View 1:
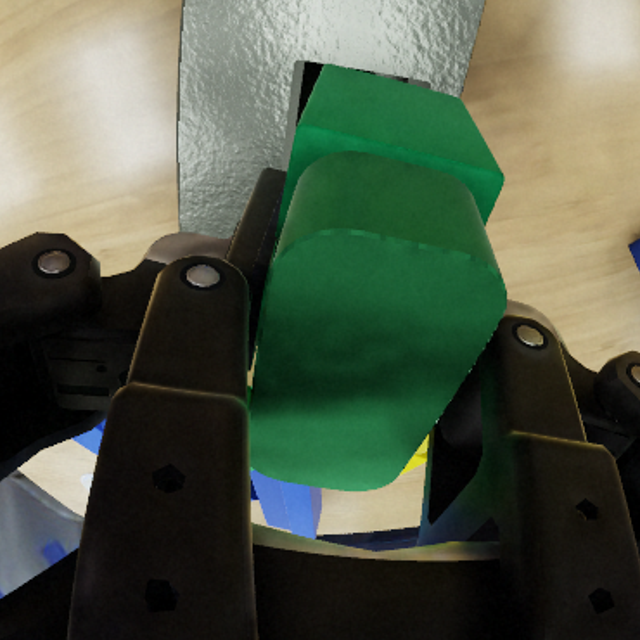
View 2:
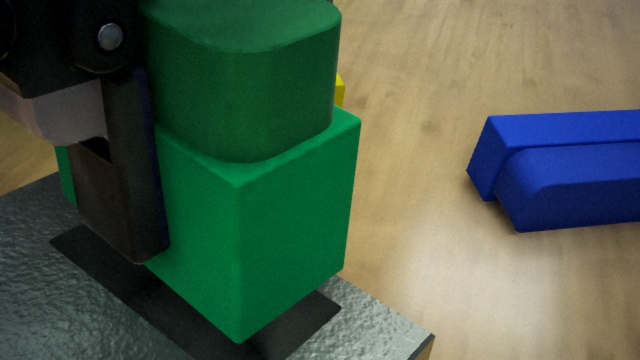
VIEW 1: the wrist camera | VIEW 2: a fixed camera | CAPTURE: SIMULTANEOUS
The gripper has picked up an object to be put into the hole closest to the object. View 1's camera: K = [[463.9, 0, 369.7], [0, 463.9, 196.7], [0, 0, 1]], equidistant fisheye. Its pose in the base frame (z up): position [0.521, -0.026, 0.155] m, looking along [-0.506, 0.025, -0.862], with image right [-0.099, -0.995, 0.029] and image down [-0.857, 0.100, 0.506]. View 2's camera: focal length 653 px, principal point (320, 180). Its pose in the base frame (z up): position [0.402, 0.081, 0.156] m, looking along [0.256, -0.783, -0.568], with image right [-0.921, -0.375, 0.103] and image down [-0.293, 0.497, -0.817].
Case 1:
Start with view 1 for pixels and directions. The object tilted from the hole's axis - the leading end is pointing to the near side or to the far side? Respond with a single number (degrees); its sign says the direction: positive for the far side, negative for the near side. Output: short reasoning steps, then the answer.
Leading end at (359, 203)
50 mm back along its center line: (350, 364)
If it were straight, that would be at (362, 368)
The difference has a component of 3.3 px to the near side
At about 3.93 px/mm, that's 3.3 / 3.93 = 0.8 mm
Its back end leans asin(0.8 / 50) = 1° that way, so its leading end points to the far side
Answer: 1
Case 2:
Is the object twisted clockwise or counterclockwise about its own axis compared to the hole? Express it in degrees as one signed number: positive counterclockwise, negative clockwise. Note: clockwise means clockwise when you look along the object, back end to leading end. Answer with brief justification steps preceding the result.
Across its leading end, its midline runs from (296, 188) to (420, 217)
Matched to the hole, that would run from (295, 192) to (421, 213)
So it's rolled about 4° clockwise
Answer: -4
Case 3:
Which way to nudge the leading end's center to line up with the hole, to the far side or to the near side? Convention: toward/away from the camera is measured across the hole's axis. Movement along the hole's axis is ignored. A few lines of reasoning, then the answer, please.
View 1: leading end at (359, 203), hole at (341, 189)
View 2: leading end at (197, 229), hole at (191, 273)
Let g be the gap along the axis, d the offset away from view 1's camera, and s the offset to the right in view 1
s ≈ 4.4 mm
In view 1 it looks 3.2 mm out along the axis: 0.49 g + 0.87 d - 0.03 s = 3.2
In view 2 it looks 10.0 mm out along the axis: 0.73 g - 0.44 d + 0.53 s = 10.0
Solving: g = 9.6 mm, d = -1.6 mm
Answer: Far side
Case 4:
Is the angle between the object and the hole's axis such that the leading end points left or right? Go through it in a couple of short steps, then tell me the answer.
Leading end at (359, 203)
50 mm back along its center line: (350, 364)
If it were straight, that would be at (362, 368)
The difference has a component of 11.8 px left
At about 6.42 px/mm, that's 11.8 / 6.42 = 1.8 mm
Its back end leans asin(1.8 / 50) = 2° that way, so its leading end points right
Answer: Right
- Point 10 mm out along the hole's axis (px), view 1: (341, 209)
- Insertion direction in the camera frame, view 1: [-0.03, -0.51, 0.86]
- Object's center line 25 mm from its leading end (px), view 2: (192, 138)
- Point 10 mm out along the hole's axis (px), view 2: (190, 241)
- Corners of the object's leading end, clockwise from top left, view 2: (62, 195), (169, 147), (345, 267), (238, 346)
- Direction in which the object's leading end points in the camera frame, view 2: [-0.07, 0.81, 0.59]
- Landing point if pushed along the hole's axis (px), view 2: (197, 260)
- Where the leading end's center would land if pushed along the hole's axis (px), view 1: (358, 184)
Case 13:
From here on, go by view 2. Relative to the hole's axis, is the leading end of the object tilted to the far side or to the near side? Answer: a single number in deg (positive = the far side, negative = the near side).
1
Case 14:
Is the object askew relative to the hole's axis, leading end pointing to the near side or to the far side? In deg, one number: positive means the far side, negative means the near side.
1
